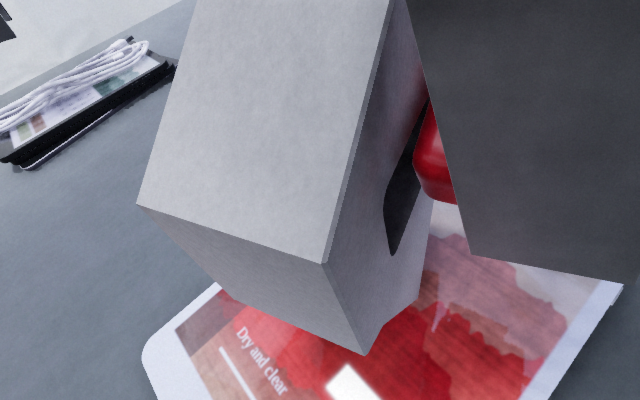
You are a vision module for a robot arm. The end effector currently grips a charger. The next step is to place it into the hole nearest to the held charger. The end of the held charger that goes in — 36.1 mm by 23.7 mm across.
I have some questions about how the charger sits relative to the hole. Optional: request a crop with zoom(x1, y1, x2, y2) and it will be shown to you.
zoom(250, 0, 620, 370)
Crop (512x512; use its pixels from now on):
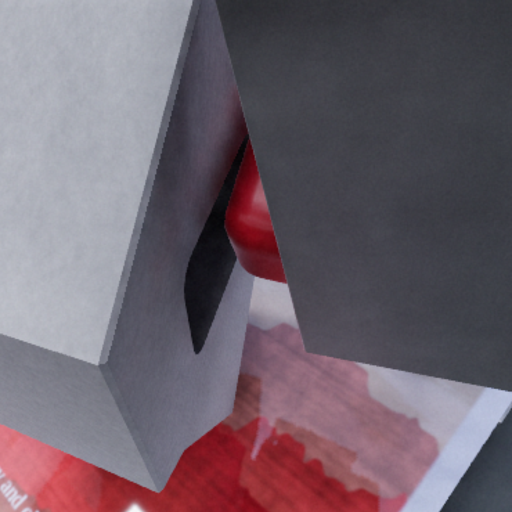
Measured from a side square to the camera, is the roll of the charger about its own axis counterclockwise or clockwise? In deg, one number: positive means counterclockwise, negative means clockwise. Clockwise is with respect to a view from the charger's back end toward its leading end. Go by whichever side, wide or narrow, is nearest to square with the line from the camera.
-29
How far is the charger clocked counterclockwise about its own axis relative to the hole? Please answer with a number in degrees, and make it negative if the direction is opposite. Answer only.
22
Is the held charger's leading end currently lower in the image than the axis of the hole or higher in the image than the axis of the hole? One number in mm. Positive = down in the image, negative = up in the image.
-14.9
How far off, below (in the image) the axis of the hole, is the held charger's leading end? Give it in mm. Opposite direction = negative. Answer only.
-14.9
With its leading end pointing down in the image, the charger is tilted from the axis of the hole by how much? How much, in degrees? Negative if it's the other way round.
-1
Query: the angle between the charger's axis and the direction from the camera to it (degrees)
78 degrees
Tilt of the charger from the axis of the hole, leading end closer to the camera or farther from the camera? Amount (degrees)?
Farther, 1 degree
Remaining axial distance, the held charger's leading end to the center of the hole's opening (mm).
3.5 mm
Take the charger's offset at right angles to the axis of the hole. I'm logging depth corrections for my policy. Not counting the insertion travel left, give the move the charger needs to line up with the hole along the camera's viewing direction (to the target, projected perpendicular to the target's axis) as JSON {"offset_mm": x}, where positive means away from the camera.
{"offset_mm": 3.7}
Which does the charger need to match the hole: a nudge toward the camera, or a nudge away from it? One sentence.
It needs a nudge away from the camera.
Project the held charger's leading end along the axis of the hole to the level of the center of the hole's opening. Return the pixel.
(233, 159)
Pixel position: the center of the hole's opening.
(223, 243)
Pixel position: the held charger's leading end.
(254, 161)
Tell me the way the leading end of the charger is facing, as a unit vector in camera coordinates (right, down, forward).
[-0.86, -0.22, 0.46]
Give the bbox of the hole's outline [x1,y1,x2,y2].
[181, 121, 251, 366]
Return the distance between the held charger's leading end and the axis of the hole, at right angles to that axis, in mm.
15.4 mm
